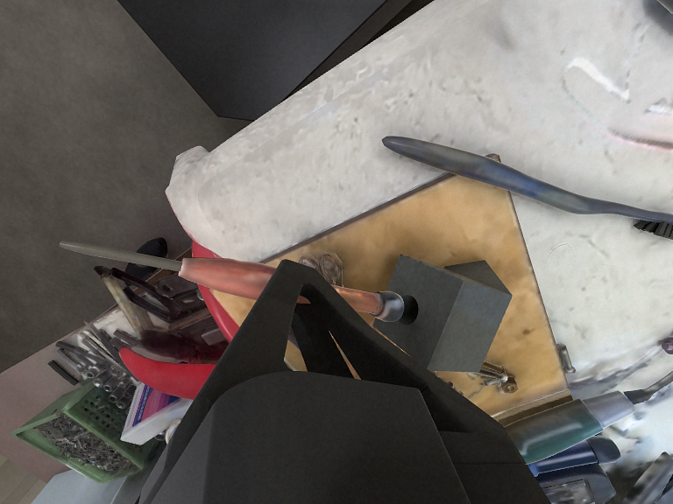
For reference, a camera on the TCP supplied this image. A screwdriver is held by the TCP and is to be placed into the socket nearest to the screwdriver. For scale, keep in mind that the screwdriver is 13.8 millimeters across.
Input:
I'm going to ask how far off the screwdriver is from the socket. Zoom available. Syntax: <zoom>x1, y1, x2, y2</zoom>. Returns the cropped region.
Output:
<zoom>330, 240, 470, 380</zoom>
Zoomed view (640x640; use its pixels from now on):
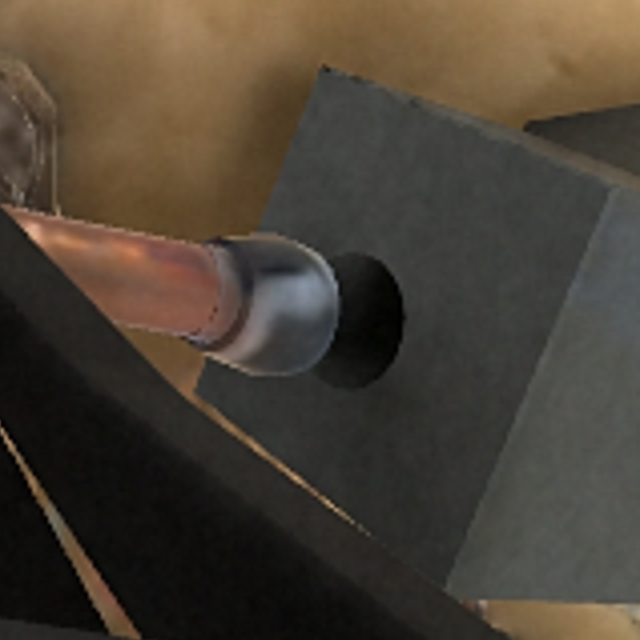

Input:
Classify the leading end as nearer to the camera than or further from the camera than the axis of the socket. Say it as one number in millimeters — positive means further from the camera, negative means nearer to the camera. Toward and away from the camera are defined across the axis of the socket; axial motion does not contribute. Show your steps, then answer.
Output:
Leading end at [304, 312], socket at [349, 320]
Gap along the axis ≈ 9.3 mm
Pushed straight in, it lands at [366, 323]
Its miss has a component of 17.4 px nearer to the camera
Scale that way ≈ 7.36 px/mm
Offset = 17.4 / 7.36 = 2.4 mm
Answer: -2.4
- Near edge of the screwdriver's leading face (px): [348, 320]
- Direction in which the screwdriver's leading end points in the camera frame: [0.82, 0.23, 0.53]
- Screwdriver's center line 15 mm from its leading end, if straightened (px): [194, 290]
